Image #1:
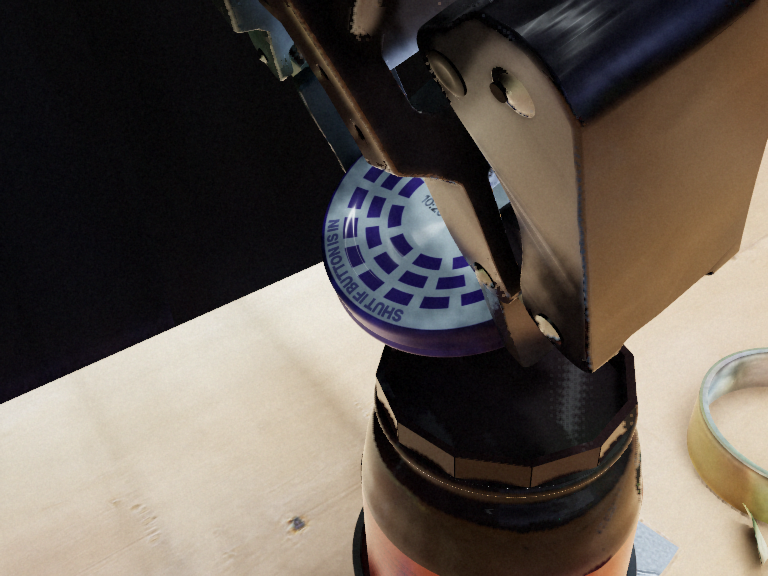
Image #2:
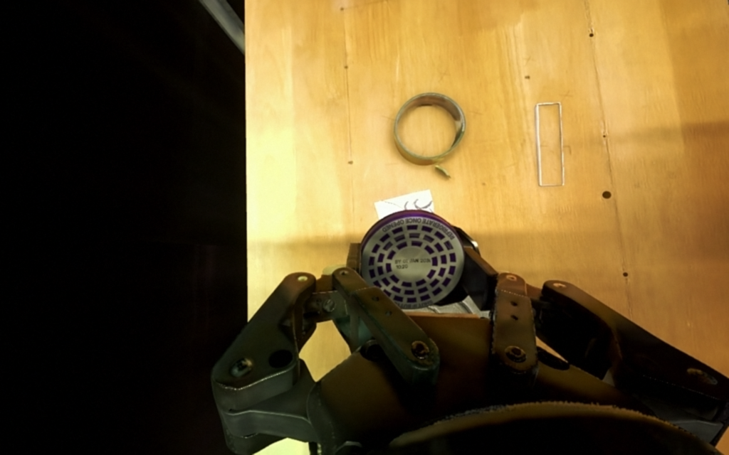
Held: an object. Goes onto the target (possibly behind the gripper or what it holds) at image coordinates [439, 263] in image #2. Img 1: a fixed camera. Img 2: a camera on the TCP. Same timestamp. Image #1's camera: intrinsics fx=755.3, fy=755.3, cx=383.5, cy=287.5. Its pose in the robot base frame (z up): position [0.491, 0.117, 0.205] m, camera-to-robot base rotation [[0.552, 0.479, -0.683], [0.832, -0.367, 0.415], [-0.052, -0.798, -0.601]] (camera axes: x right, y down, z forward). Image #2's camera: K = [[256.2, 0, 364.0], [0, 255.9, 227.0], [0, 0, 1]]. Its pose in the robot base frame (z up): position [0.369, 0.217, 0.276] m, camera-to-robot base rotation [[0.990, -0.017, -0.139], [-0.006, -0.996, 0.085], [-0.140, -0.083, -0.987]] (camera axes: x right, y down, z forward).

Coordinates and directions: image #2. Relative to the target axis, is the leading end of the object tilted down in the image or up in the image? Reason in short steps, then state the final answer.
Leading end at (409,258)
10 mm back along its center line: (412,266)
If it were straight, that would be at (410,259)
The difference has a component of 6.9 px down in the image
At about 1.67 px/mm, that's 6.9 / 1.67 = 4.1 mm
Its tail end leans asin(4.1 / 10) = 24° that way, so its leading end points up in the image
So: up

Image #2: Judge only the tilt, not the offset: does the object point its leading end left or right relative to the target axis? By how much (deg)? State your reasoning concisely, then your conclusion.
Leading end at (409,258)
10 mm back along its center line: (412,266)
If it were straight, that would be at (410,259)
The difference has a component of 2.1 px right
At about 1.69 px/mm, that's 2.1 / 1.69 = 1.2 mm
Its tail end leans asin(1.2 / 10) = 7° that way, so its leading end points left
So: left, 7°

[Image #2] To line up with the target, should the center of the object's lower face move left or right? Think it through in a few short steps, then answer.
Leading end at (409,258), target at (439,263)
Gap along the axis ≈ 23.9 mm
Pushed straight on, it lands at (408,257)
Its miss has a component of 31.0 px left
Scale that way ≈ 1.41 px/mm
Offset = 31.0 / 1.41 = 22.0 mm
So: right

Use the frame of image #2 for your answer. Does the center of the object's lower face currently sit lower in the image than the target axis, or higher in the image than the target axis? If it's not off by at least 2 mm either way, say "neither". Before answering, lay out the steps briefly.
Leading end at (409,258), target at (439,263)
Gap along the axis ≈ 23.9 mm
Pushed straight on, it lands at (408,257)
Its miss has a component of 6.0 px up in the image
Scale that way ≈ 1.39 px/mm
Offset = 6.0 / 1.39 = 4.3 mm
So: higher
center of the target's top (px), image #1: (505,364)
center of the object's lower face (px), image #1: (462,230)
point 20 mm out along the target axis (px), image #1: (509,296)
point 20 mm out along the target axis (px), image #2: (444,265)
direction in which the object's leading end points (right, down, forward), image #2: [0.00, -0.34, 0.94]
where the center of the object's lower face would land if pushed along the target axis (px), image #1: (461,310)

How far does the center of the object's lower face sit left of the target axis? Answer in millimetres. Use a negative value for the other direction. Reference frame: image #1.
11.0

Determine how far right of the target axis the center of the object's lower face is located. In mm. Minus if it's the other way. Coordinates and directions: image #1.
-11.0
